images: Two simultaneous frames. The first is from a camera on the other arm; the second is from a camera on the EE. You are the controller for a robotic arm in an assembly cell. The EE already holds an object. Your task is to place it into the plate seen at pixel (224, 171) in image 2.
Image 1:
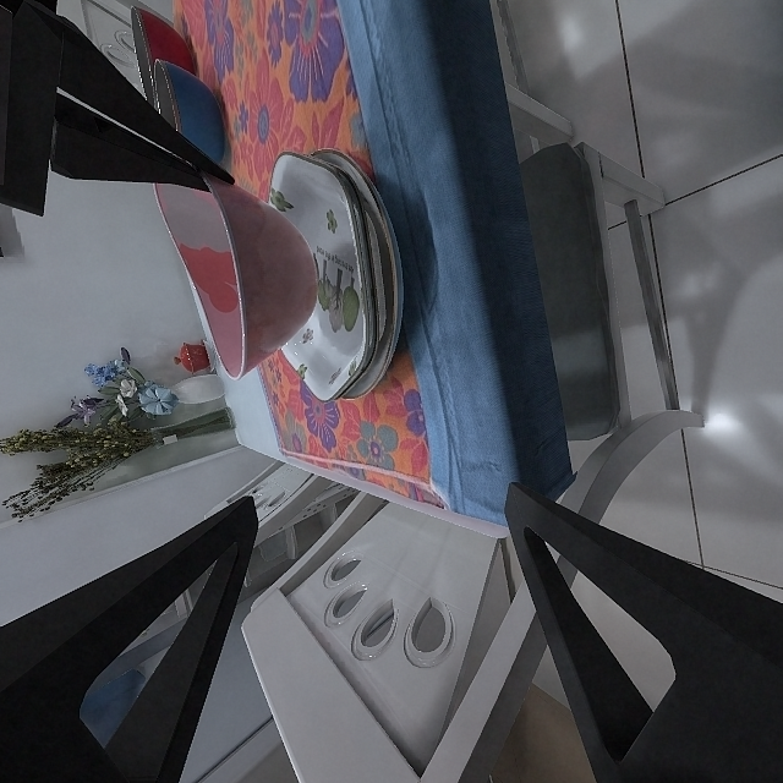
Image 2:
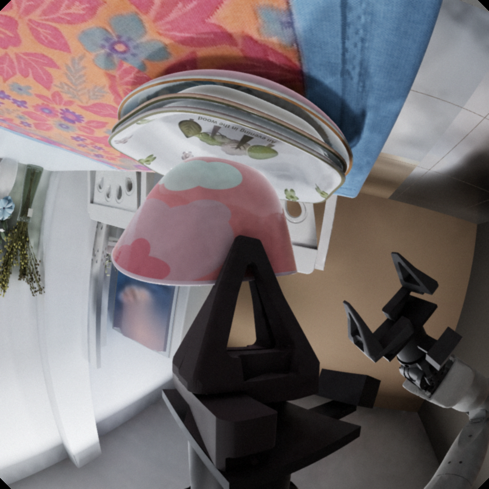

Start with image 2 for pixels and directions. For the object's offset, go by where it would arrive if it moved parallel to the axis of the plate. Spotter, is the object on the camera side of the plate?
Yes

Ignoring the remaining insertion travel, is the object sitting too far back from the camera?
No.

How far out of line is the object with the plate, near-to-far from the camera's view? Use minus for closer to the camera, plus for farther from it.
-11 mm
